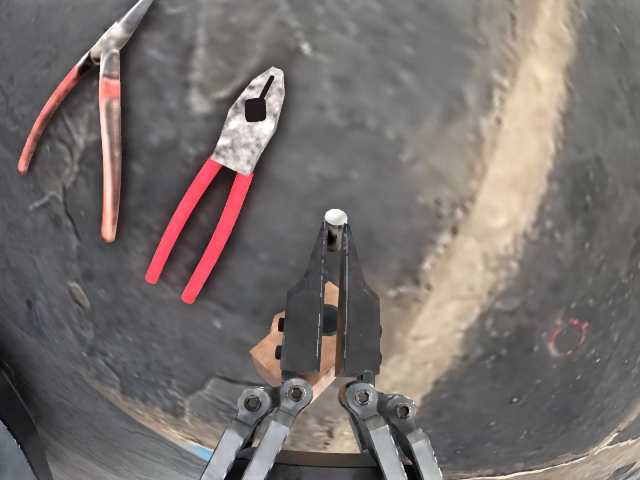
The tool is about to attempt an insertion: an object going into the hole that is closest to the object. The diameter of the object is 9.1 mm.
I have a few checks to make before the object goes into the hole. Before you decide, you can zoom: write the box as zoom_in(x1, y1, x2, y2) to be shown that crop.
zoom_in(220, 180, 410, 370)
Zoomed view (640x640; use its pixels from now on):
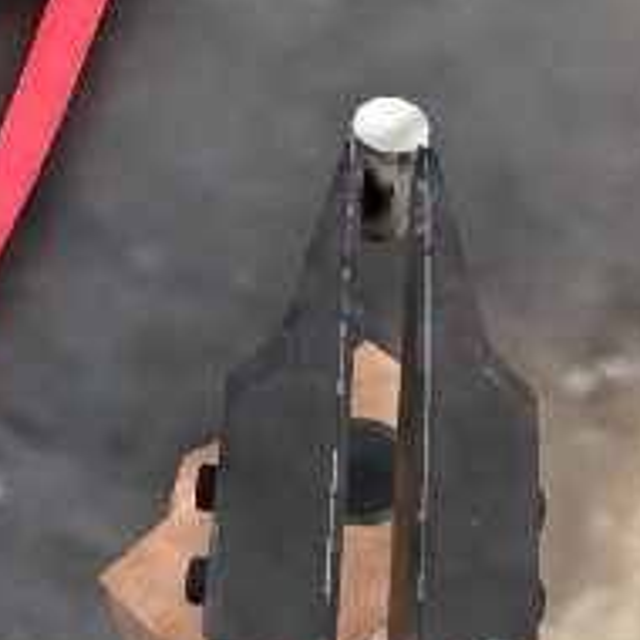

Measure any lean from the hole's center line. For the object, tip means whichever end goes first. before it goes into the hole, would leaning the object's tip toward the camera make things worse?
no

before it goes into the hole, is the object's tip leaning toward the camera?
no

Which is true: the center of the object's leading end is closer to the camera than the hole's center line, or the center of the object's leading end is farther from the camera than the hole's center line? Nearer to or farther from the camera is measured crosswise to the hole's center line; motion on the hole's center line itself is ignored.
farther

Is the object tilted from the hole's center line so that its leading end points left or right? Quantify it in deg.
left, 1°
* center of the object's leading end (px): [379, 215]
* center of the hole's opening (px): [360, 470]
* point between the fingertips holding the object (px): [388, 140]
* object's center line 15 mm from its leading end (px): [389, 139]
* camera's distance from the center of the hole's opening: 15.2 cm
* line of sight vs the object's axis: 39°
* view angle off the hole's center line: 28°
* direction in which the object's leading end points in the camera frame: [-0.05, 0.63, 0.78]
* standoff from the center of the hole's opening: 3.3 cm
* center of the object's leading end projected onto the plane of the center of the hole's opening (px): [363, 356]
